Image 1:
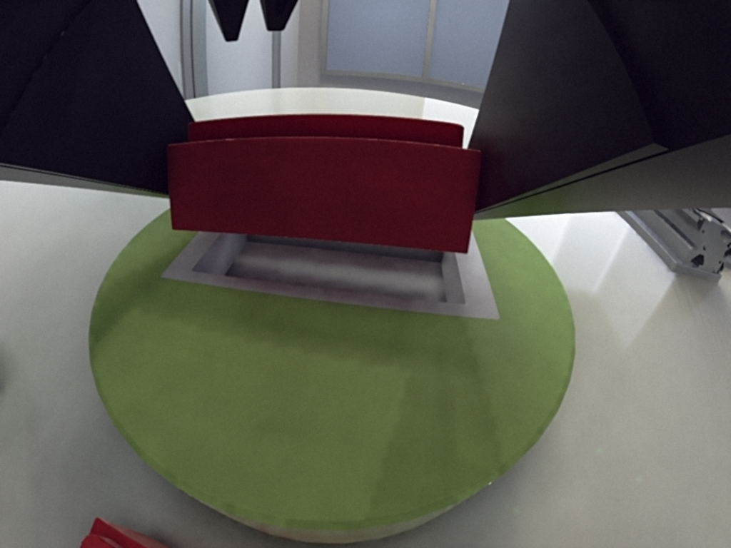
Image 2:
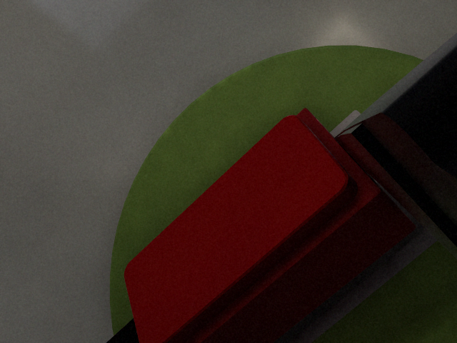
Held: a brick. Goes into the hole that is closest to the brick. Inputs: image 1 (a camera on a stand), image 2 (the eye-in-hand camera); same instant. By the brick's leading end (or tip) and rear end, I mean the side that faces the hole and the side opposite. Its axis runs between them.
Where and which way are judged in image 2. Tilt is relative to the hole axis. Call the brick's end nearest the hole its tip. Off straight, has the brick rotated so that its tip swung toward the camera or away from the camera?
Toward the camera

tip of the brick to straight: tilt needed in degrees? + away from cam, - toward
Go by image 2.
+15°

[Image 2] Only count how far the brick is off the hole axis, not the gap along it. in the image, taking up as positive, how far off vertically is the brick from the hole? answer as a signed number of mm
-3.0 mm

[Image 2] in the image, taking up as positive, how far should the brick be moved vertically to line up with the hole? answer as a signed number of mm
+3.0 mm

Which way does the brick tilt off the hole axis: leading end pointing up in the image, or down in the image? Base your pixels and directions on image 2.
Down

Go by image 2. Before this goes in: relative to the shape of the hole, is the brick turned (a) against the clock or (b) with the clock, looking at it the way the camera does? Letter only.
b

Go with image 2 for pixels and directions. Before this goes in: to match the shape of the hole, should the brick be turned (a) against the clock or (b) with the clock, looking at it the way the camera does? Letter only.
a

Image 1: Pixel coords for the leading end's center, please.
(320, 221)

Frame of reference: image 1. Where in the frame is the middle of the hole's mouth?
(331, 246)

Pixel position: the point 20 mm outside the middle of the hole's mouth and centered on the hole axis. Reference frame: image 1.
(332, 172)

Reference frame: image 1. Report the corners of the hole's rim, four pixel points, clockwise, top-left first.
(242, 208), (449, 229), (465, 304), (190, 271)

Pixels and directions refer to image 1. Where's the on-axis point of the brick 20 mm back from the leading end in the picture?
(323, 137)

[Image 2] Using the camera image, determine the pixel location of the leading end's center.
(277, 265)

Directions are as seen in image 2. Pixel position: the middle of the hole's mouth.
(291, 257)

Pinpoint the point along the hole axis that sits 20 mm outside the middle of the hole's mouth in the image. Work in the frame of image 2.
(262, 247)

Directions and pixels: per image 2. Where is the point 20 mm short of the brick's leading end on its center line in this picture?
(229, 237)

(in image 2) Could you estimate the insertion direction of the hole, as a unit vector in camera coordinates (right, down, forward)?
[0.46, 0.27, 0.84]

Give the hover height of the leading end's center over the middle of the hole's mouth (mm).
7.9 mm

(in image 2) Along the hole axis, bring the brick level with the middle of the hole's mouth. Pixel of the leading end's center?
(288, 268)

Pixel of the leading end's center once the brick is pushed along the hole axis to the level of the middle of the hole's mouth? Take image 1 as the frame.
(321, 249)

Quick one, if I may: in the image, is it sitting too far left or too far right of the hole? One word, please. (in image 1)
left

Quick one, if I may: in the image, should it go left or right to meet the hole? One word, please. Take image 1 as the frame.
right

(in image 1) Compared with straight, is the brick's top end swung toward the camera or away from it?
The top end is swung away from the camera.

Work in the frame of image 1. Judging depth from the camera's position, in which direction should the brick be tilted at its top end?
Toward the camera's position
